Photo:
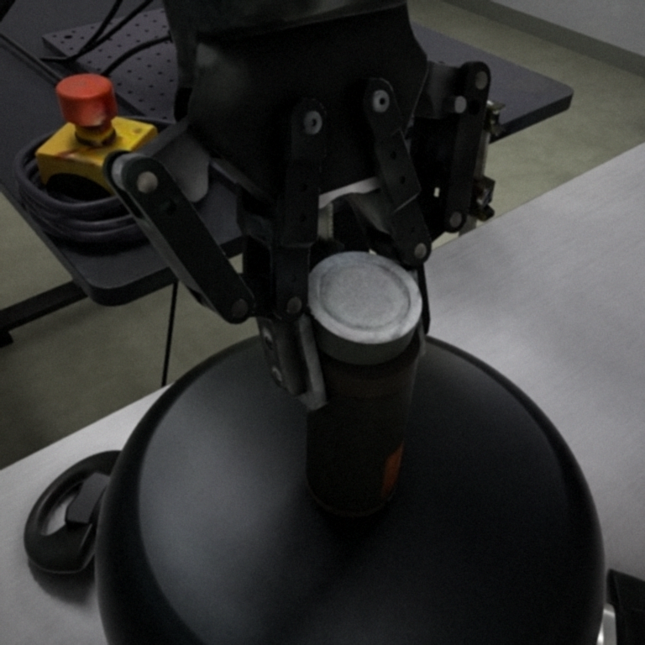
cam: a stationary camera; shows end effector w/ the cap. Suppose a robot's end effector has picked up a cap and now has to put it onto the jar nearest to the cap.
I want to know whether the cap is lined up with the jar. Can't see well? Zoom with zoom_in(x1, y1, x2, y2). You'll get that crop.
zoom_in(260, 200, 520, 460)
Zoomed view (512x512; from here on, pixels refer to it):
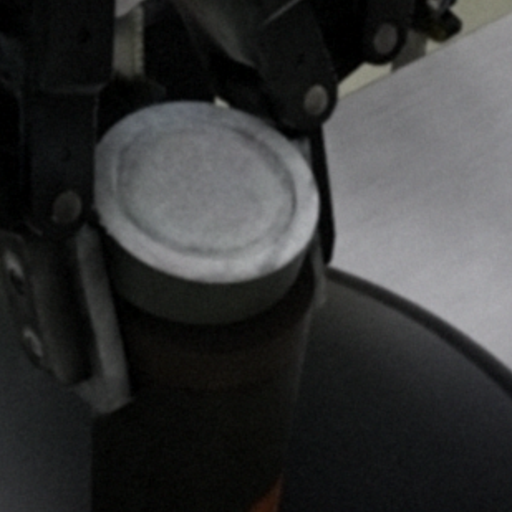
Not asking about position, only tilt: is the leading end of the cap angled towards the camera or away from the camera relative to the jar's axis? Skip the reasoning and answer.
away
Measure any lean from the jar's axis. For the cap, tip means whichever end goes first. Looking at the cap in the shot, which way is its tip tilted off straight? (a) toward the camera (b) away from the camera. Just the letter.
b
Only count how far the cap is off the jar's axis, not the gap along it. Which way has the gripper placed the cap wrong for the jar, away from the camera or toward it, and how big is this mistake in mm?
Away from the camera, 3 mm.
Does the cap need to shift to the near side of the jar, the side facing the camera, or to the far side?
near
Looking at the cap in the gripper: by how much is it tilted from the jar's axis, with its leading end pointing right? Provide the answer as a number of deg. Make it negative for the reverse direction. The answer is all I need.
-7
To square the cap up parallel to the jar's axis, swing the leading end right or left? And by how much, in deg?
7° right
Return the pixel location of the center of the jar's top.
(204, 270)
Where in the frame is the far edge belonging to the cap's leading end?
(201, 150)
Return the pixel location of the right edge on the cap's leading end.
(302, 250)
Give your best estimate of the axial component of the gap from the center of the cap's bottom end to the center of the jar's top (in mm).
7
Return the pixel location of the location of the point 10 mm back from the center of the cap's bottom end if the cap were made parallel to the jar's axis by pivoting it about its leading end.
(195, 189)
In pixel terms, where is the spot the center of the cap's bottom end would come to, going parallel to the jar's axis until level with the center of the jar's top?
(190, 258)
